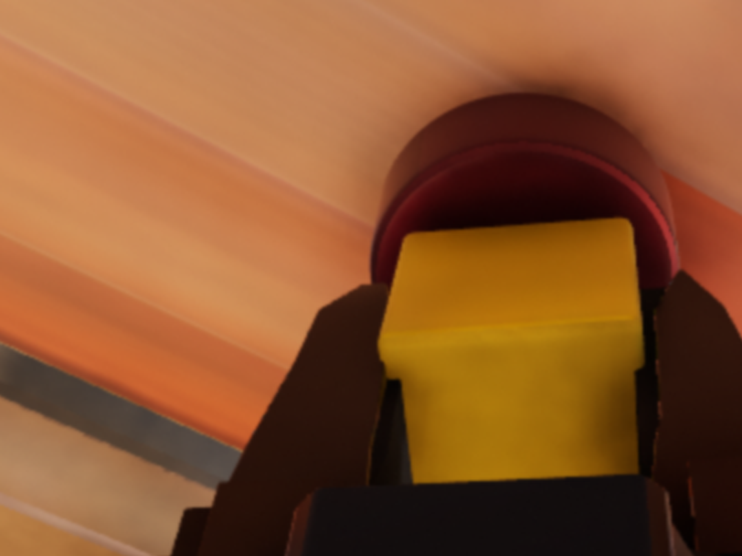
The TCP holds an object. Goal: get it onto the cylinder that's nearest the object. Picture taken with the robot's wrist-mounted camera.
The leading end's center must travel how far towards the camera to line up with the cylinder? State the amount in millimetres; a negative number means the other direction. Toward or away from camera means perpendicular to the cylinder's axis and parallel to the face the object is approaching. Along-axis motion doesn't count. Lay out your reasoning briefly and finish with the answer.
Leading end at (526, 320), cylinder at (524, 282)
Gap along the axis ≈ 4.7 mm
Pushed straight on, it lands at (526, 300)
Its miss has a component of 18.6 px farther from the camera
Scale that way ≈ 6.08 px/mm
Offset = 18.6 / 6.08 = 3.1 mm
Answer: 3.1
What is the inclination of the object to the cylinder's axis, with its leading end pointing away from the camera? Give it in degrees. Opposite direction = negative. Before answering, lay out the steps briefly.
If it were straight, the object would be seen about 35° from end-on
It's seen about 28° from end-on
Its back end leans 35 - 28 = 7° closer to the camera, so its leading end points farther from the camera
Answer: 7
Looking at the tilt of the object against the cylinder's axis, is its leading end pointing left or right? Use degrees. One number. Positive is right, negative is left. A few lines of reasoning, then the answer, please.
Leading end at (526, 320)
20 mm back along its center line: (522, 397)
If it were straight, that would be at (525, 416)
The difference has a component of 3.3 px left
At about 8.24 px/mm, that's 3.3 / 8.24 = 0.4 mm
Its back end leans asin(0.4 / 20) = 1° that way, so its leading end points right
Answer: 1
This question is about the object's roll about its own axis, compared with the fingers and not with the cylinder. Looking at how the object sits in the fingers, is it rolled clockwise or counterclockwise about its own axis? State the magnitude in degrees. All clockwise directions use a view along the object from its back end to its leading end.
2° counterclockwise
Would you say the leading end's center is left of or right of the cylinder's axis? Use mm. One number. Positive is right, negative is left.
0.4
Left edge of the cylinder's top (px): (369, 280)
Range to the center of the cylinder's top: 19.4 cm
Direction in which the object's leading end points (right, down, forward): [0.01, -0.41, 0.91]
